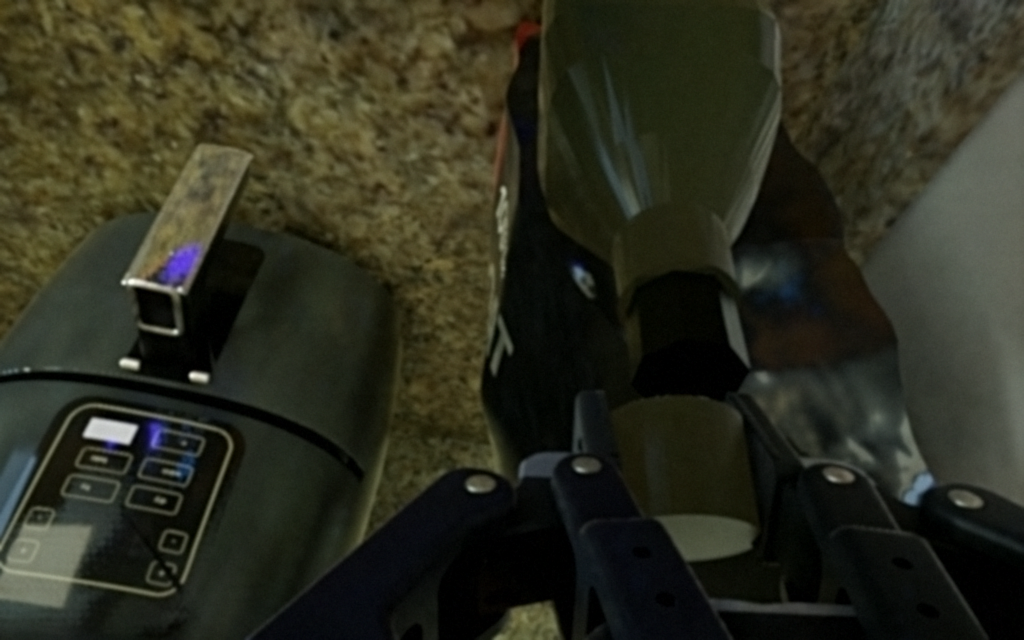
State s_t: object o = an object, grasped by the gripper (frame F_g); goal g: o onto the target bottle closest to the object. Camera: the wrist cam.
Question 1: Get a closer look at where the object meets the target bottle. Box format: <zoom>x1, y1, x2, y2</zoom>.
<zoom>530, 270, 810, 550</zoom>
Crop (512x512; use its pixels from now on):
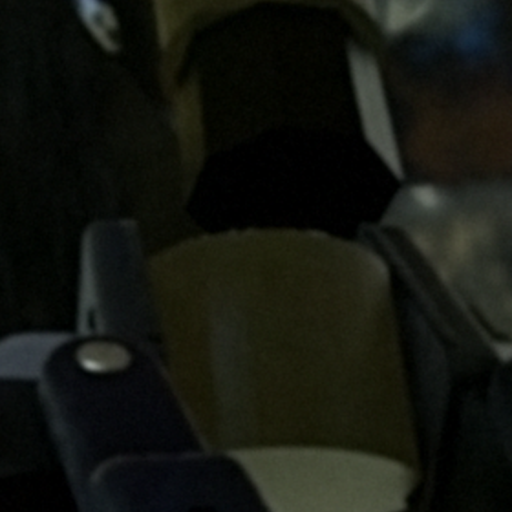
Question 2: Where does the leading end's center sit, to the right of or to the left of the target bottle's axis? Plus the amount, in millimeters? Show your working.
Leading end at (253, 286), target bottle at (292, 196)
Gap along the axis ≈ 9.3 mm
Pushed straight on, it lands at (246, 226)
Its miss has a component of 49.3 px to the left
Scale that way ≈ 8.06 px/mm
Offset = 49.3 / 8.06 = 6.1 mm
=> Left, 6.1 mm
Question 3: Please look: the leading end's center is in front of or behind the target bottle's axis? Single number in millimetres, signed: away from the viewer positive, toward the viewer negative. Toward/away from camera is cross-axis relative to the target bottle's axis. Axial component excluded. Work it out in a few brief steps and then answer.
Leading end at (253, 286), target bottle at (292, 196)
Gap along the axis ≈ 9.3 mm
Pushed straight on, it lands at (246, 226)
Its miss has a component of 24.8 px away from the viewer
Scale that way ≈ 4.8 px/mm
Offset = 24.8 / 4.8 = 5.2 mm
=> 5.2
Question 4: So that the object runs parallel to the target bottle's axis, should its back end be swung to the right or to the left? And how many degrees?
Right, 1°
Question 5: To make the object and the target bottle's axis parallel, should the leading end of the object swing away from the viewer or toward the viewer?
Away
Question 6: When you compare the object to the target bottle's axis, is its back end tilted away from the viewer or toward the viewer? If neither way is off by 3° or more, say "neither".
Away
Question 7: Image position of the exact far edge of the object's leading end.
(263, 337)
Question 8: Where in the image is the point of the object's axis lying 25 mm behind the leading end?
(274, 489)
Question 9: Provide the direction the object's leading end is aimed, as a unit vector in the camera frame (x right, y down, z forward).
[0.04, -0.83, 0.56]
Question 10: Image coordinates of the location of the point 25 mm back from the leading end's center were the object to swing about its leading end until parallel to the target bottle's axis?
(276, 476)
